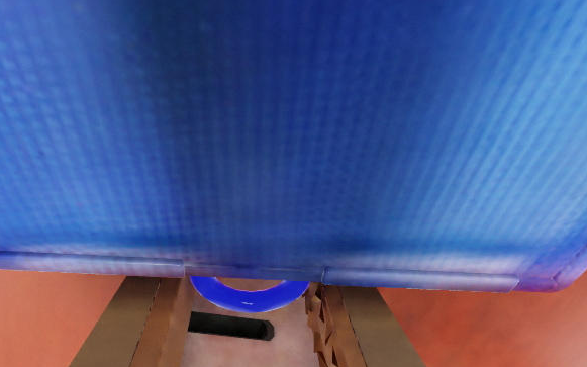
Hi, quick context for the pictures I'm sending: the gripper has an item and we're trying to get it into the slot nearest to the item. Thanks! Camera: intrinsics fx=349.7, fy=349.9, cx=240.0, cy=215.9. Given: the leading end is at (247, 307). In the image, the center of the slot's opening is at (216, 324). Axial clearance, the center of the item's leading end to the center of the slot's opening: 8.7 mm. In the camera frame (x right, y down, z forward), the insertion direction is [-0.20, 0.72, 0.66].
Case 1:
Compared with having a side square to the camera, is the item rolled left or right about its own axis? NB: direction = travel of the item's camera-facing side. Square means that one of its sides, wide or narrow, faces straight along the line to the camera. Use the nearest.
Right
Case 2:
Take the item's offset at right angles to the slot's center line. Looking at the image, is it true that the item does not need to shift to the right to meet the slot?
Yes
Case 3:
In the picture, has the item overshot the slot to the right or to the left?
It has overshot to the right.
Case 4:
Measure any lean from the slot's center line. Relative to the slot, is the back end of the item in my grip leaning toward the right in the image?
No
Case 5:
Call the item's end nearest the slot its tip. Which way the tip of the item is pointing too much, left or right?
It points too much to the right.
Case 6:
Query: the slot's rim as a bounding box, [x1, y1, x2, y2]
[162, 309, 267, 339]
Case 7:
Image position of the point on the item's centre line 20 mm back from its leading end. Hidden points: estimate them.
(253, 232)
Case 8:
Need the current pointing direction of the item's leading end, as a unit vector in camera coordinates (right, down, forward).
[-0.04, 0.75, 0.66]
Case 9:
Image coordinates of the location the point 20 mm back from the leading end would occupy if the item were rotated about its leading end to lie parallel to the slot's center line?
(275, 235)
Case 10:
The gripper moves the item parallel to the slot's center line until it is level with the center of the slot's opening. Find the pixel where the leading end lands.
(238, 331)
